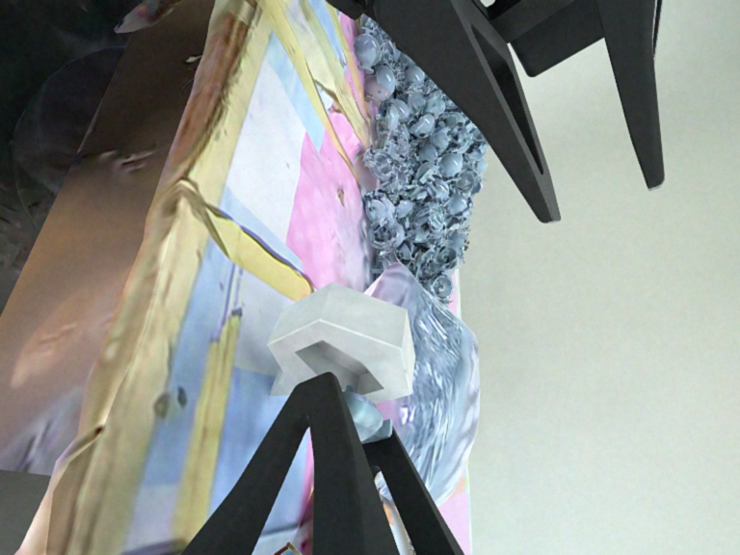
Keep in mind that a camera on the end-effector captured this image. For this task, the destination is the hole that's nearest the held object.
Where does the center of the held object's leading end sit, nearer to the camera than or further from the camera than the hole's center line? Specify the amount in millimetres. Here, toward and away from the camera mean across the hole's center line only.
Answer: Nearer, 2.7 mm

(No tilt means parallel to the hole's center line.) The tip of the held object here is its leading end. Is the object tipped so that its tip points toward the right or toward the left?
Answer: Its tip points toward the left.

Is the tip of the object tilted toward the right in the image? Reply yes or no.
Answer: no

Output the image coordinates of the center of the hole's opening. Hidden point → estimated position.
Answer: (340, 370)

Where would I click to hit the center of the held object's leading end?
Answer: (350, 387)

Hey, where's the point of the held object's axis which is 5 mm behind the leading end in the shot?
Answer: (348, 400)

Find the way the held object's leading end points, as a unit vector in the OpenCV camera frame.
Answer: [0.08, -0.67, 0.74]

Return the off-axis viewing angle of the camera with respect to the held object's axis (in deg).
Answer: 59.3°

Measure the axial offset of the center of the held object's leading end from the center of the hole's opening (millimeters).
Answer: 7.3 mm

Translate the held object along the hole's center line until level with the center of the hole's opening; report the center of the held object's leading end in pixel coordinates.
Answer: (354, 370)

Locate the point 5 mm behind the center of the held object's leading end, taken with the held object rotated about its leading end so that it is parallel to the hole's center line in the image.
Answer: (347, 400)

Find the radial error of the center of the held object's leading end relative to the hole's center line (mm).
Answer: 5.7 mm
